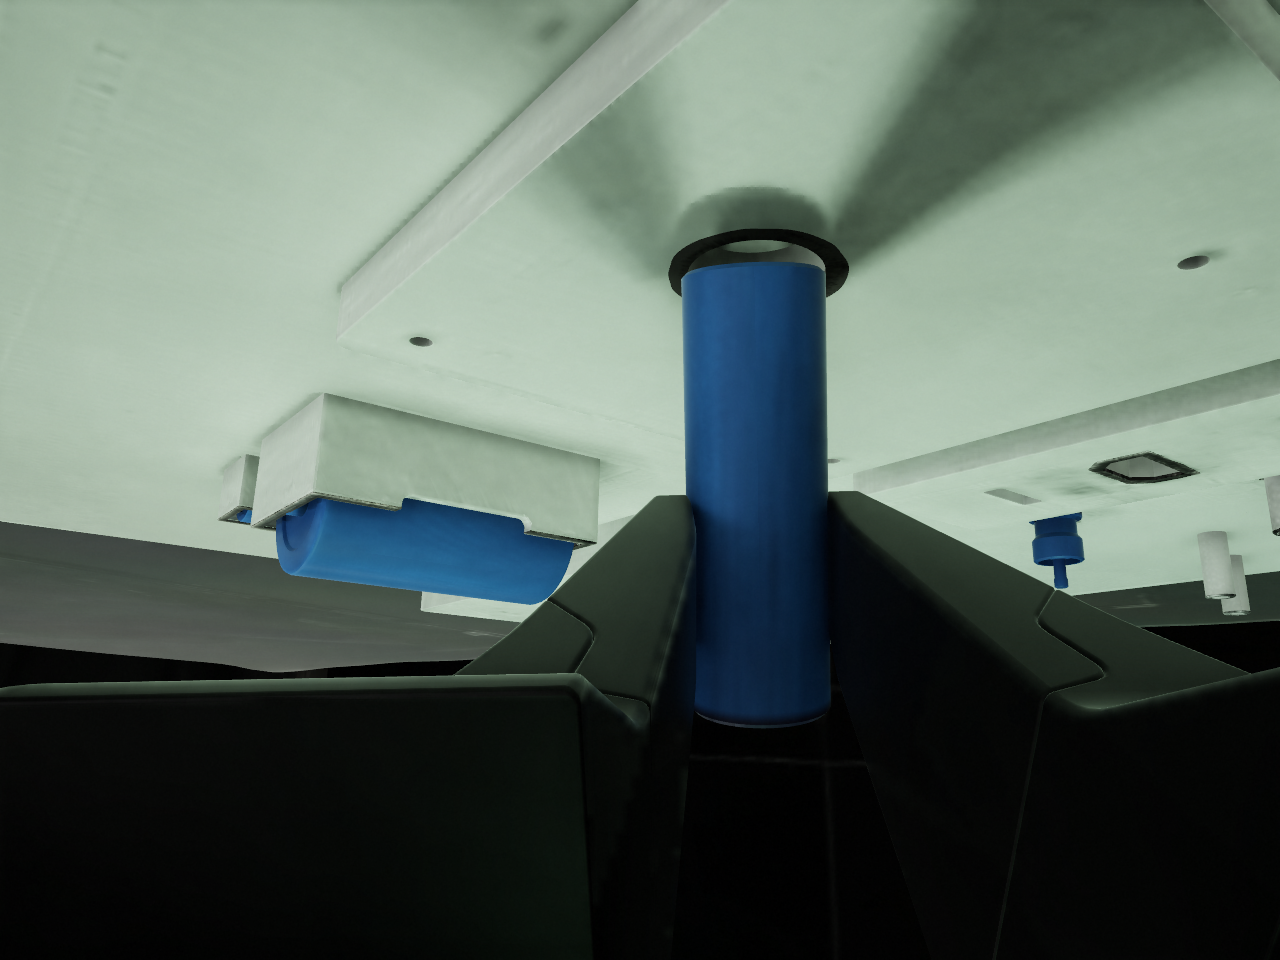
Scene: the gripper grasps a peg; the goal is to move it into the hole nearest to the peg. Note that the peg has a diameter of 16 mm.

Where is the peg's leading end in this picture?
(752, 272)
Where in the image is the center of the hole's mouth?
(755, 275)
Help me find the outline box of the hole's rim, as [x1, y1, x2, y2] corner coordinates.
[687, 240, 826, 306]
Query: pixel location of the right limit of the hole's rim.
(826, 272)
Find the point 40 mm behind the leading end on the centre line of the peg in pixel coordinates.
(758, 626)
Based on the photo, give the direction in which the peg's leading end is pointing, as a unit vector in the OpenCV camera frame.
[-0.02, -1.00, -0.06]
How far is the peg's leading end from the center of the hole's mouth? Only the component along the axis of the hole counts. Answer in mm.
5.8 mm
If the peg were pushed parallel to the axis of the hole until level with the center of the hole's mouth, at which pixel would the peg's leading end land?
(752, 226)
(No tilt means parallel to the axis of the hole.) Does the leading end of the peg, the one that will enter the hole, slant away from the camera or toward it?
toward
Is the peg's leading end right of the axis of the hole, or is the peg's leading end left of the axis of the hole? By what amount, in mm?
Left, 0.4 mm
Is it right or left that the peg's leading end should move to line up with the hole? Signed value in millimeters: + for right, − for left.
0.4
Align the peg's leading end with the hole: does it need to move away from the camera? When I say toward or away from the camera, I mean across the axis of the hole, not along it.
Yes
